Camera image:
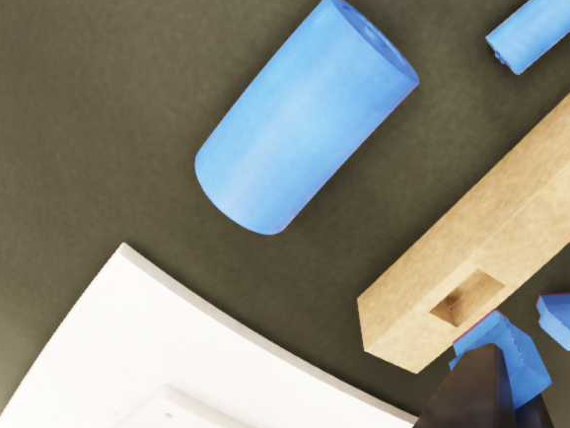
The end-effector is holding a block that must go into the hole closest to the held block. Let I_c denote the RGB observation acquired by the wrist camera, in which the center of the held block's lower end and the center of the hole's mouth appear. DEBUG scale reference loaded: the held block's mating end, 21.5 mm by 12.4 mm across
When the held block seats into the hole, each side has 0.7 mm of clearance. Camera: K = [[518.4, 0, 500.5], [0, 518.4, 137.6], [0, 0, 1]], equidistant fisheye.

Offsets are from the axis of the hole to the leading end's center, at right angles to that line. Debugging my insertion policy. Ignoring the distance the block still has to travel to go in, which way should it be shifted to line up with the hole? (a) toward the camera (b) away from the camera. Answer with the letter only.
b
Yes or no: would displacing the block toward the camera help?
No
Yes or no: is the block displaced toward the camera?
Yes
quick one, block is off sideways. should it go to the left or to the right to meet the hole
to the left
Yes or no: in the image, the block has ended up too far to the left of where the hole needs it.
No
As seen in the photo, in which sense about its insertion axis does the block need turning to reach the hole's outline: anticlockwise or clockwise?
anticlockwise
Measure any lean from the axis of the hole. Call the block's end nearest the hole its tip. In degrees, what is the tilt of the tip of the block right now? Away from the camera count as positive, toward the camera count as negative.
+5°
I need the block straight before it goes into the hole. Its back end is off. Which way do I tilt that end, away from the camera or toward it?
Away from the camera.
